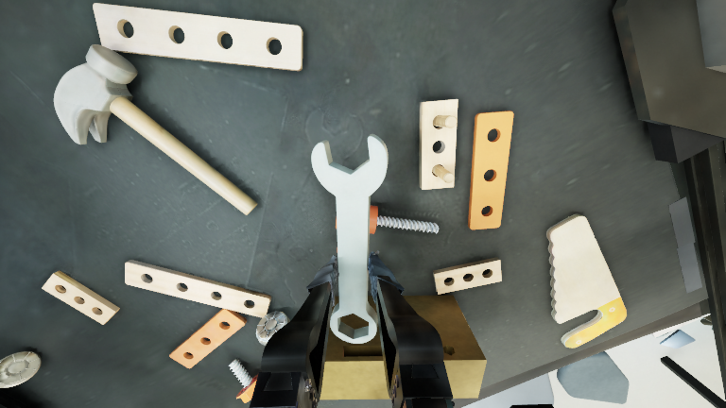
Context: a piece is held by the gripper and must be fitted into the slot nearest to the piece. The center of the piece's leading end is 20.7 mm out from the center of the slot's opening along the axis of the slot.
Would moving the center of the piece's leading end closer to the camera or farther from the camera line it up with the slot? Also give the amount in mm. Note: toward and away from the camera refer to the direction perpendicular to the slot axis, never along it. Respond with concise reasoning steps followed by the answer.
Leading end at (354, 338), slot at (364, 350)
Gap along the axis ≈ 20.7 mm
Pushed straight in, it lands at (354, 356)
Its miss has a component of 5.4 px closer to the camera
Scale that way ≈ 1.06 px/mm
Offset = 5.4 / 1.06 = 5.1 mm
Answer: Farther, 5.1 mm

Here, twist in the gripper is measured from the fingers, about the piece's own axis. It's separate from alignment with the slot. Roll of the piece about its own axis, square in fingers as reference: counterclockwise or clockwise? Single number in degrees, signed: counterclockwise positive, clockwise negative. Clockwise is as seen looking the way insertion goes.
-9

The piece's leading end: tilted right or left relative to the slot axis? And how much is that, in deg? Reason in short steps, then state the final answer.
Leading end at (354, 338)
50 mm back along its center line: (353, 290)
If it were straight, that would be at (353, 288)
The difference has a component of 0.4 px right
At about 1.34 px/mm, that's 0.4 / 1.34 = 0.3 mm
Its rear end leans asin(0.3 / 50) = 0° that way
Answer: 0°

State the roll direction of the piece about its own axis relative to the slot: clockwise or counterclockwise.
Clockwise

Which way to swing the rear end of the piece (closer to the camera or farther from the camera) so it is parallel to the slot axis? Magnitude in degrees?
Farther, 3°

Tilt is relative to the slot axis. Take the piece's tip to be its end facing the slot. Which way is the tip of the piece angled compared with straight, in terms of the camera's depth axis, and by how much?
Away from the camera, 3°
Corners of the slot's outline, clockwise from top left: (343, 345), (386, 345), (387, 356), (342, 356)
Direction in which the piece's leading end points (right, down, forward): [-0.01, 0.92, 0.39]
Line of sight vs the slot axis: 39°
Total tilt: 3°
